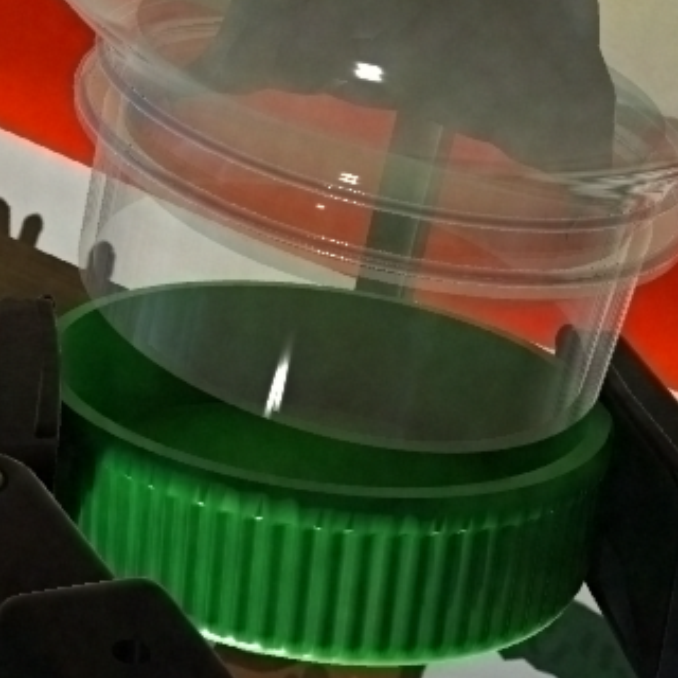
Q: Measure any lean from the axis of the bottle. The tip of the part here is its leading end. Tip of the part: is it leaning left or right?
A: Left.
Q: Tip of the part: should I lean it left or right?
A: Right.
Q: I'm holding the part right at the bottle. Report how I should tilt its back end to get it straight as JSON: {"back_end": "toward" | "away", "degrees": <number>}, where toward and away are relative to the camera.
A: {"back_end": "away", "degrees": 10}
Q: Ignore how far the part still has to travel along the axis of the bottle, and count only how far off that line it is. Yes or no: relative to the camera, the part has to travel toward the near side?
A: Yes
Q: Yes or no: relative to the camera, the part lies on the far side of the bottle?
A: Yes
